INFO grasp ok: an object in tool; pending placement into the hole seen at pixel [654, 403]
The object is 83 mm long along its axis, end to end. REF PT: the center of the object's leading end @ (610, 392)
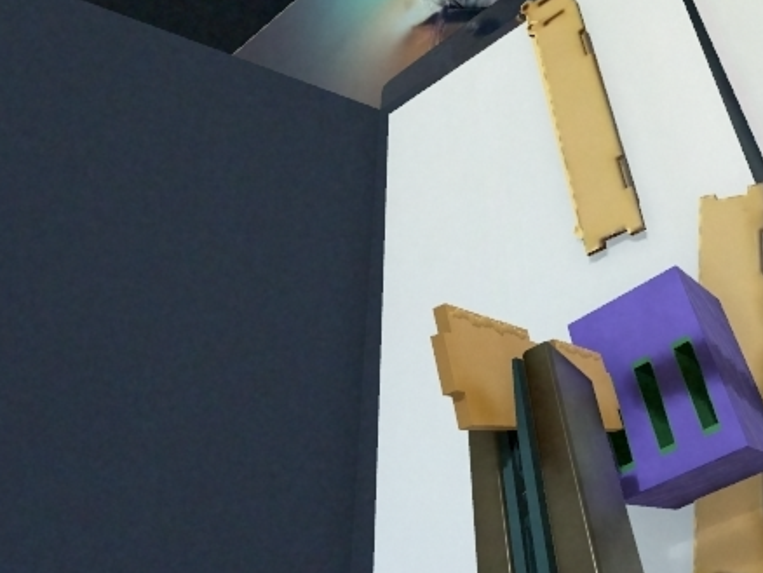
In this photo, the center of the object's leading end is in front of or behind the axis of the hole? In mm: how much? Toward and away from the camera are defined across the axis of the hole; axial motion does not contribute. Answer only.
Behind, 12 mm
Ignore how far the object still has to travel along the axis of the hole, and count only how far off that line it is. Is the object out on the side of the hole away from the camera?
Yes
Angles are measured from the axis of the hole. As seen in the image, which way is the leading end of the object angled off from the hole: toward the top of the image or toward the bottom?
top
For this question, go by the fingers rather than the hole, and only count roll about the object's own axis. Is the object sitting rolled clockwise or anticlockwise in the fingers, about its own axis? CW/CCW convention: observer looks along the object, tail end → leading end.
Clockwise
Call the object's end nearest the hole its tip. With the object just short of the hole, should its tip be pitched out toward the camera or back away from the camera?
Out toward the camera
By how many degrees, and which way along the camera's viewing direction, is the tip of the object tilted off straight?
12.8° away from the camera
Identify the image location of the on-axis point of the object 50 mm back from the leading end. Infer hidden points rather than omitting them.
(532, 378)
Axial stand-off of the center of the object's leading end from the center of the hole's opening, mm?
3 mm
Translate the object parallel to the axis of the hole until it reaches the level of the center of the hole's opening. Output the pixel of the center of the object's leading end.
(616, 394)
